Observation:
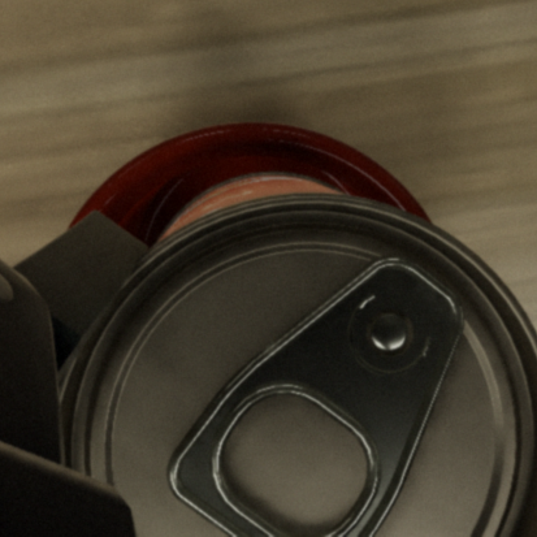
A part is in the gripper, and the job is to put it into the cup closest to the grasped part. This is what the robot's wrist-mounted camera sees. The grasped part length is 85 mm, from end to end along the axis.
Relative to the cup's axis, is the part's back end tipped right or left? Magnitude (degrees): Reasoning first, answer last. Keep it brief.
Leading end at [272, 301]
50 mm back along its center line: [288, 365]
If it were straight, that would be at [271, 389]
The difference has a component of 15.2 px right
At about 6.89 px/mm, that's 15.2 / 6.89 = 2.2 mm
Its back end leans asin(2.2 / 50) = 3° that way, so its leading end points left
So: right, 3 degrees
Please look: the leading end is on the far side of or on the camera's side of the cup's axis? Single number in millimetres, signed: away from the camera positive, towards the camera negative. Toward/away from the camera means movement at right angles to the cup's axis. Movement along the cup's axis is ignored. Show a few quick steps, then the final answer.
Leading end at [272, 301], cup at [252, 335]
Gap along the axis ≈ 8.5 mm
Pushed straight in, it lands at [272, 291]
Its miss has a component of 45.0 px towards the camera
Scale that way ≈ 4.58 px/mm
Offset = 45.0 / 4.58 = 9.8 mm
So: -9.8
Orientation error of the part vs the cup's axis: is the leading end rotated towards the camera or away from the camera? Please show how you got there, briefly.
If it were straight, the part would be seen about 14° from end-on
It's seen about 11° from end-on
Its back end leans 14 - 11 = 3° towards the camera, so its leading end points away from the camera
So: away
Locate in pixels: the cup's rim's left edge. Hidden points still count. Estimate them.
[57, 328]
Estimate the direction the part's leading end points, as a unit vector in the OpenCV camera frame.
[-0.09, 0.03, 1.00]
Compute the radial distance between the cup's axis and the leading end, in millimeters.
10.6 mm
